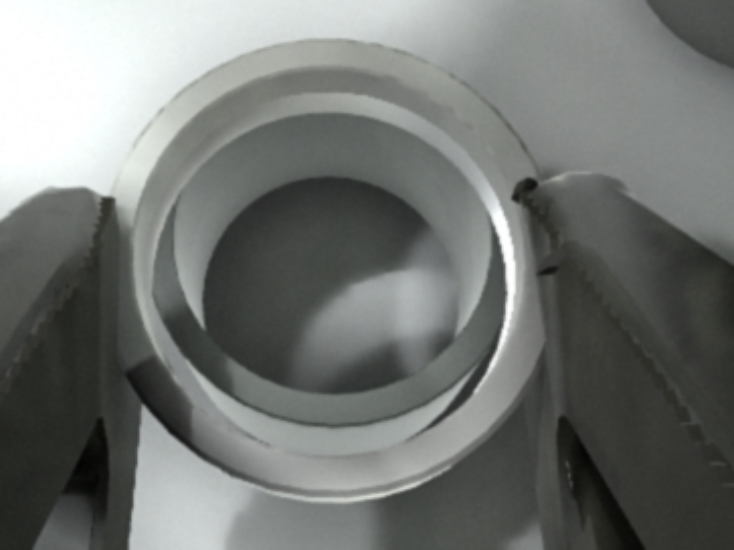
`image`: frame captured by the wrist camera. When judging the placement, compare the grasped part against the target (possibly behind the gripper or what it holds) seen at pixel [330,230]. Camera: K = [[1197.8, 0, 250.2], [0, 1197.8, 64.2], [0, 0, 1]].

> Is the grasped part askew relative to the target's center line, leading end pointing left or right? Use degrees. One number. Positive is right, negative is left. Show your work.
Leading end at (327, 279)
10 mm back along its center line: (326, 241)
If it were straight, that would be at (328, 237)
The difference has a component of 1.9 px left
At about 18.35 px/mm, that's 1.9 / 18.35 = 0.1 mm
Its tail end leans asin(0.1 / 10) = 1° that way, so its leading end points right
So: 1
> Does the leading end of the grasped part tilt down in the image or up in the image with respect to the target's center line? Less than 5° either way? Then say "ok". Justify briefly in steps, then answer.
Leading end at (327, 279)
10 mm back along its center line: (326, 241)
If it were straight, that would be at (328, 237)
The difference has a component of 4.0 px down in the image
At about 17.89 px/mm, that's 4.0 / 17.89 = 0.2 mm
Its tail end leans asin(0.2 / 10) = 1° that way, so its leading end points up in the image
So: ok
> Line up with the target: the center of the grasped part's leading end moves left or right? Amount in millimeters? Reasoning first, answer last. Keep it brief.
Leading end at (327, 279), target at (330, 230)
Gap along the axis ≈ 6.2 mm
Pushed straight on, it lands at (327, 300)
Its miss has a component of 5.0 px left
Scale that way ≈ 14.78 px/mm
Offset = 5.0 / 14.78 = 0.3 mm
So: 0.3 mm right
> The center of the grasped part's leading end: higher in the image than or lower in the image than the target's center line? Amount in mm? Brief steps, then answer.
Leading end at (327, 279), target at (330, 230)
Gap along the axis ≈ 6.2 mm
Pushed straight on, it lands at (327, 300)
Its miss has a component of 69.9 px down in the image
Scale that way ≈ 14.53 px/mm
Offset = 69.9 / 14.53 = 4.8 mm
So: 4.8 mm lower
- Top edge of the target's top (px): (326, 56)
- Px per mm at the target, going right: 14.6
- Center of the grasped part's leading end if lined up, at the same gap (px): (331, 204)
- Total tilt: 1°
